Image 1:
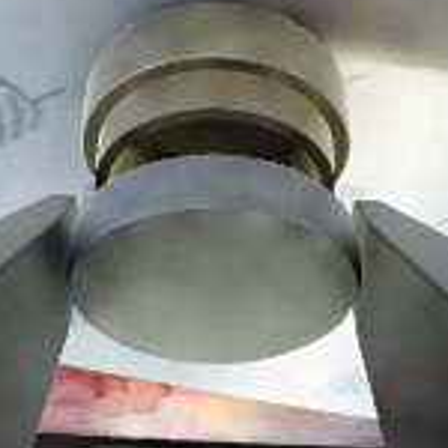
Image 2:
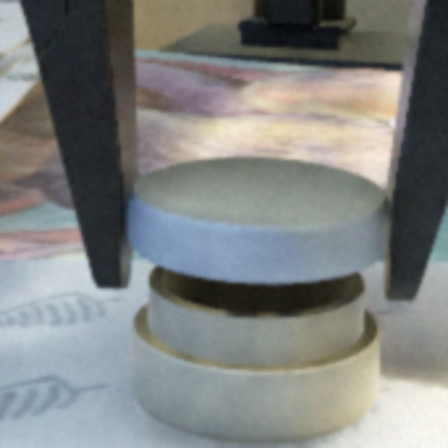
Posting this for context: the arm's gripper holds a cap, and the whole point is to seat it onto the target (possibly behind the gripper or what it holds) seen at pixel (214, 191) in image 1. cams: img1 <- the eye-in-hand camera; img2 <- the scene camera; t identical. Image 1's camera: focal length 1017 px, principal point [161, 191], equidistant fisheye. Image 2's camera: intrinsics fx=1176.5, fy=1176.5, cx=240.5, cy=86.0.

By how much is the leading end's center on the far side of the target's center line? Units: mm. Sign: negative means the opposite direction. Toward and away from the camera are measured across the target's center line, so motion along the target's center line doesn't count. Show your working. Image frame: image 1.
Image 1: leading end at [214, 245], target at [214, 191]
Image 2: leading end at [257, 240], target at [256, 278]
Let g be the gap along the axis, d the offset away from image 1's camera, and s the offset to the right in image 1
s ≈ 0.1 mm
In image 1 it looks 7.4 mm out along the axis: 0.78 g + 0.63 d = 7.4
In image 2 it looks 5.8 mm out along the axis: 0.95 g - 0.33 d - 0.01 s = 5.8
Solving: g = 7.1 mm, d = 2.9 mm
Answer: 2.9
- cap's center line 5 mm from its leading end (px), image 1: [213, 276]
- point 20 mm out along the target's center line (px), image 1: [212, 314]
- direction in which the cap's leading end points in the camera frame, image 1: [0.04, -0.78, 0.62]
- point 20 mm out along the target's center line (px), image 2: [260, 153]
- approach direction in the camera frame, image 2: [-0.02, 0.99, 0.17]
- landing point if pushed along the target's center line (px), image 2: [256, 285]
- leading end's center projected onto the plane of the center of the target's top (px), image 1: [215, 204]
